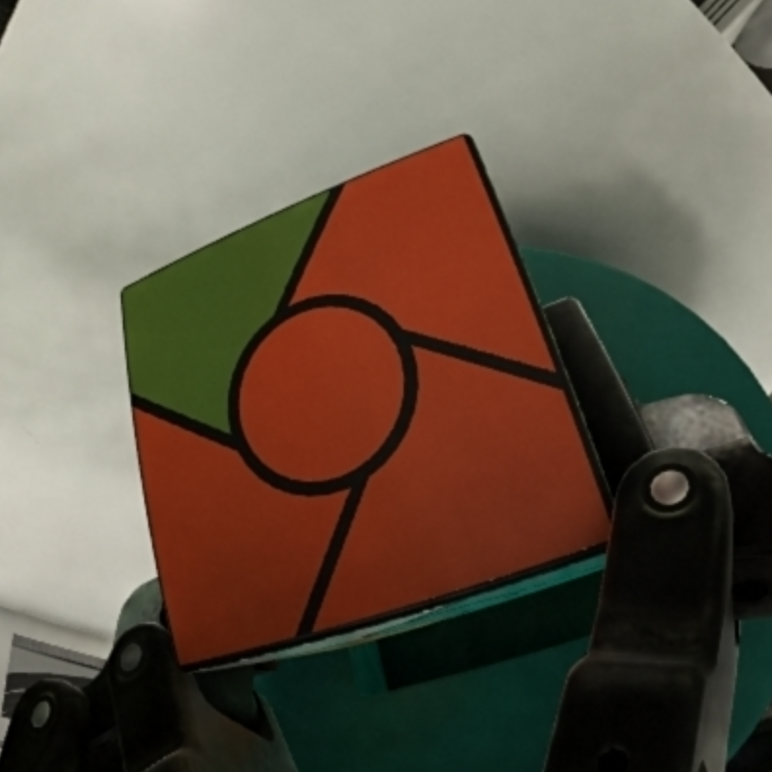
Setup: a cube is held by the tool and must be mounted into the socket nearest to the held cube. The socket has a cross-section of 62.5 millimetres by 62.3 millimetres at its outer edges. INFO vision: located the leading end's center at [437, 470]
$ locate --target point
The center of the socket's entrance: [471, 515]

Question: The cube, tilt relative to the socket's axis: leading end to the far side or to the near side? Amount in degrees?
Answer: far side, 9 degrees
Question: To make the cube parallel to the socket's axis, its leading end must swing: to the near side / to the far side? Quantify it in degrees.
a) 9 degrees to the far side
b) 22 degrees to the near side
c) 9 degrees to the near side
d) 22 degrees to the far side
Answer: c
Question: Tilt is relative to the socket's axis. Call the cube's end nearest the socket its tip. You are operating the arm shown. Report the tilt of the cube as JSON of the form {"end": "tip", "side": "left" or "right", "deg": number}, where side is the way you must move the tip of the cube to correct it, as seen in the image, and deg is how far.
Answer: {"end": "tip", "side": "left", "deg": 10}
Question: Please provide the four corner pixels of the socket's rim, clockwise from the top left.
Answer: [306, 428], [566, 354], [662, 611], [359, 697]
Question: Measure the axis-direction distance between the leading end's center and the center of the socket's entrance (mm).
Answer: 11 mm
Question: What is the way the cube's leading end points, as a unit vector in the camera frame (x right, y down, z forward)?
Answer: [0.23, 0.26, 0.94]
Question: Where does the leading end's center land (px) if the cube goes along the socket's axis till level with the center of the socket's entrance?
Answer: [444, 489]
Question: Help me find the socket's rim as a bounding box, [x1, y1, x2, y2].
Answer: [306, 354, 662, 697]
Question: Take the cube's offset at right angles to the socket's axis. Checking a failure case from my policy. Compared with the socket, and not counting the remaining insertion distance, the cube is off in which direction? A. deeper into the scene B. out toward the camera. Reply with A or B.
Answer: A
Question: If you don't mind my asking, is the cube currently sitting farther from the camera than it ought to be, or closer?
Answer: farther
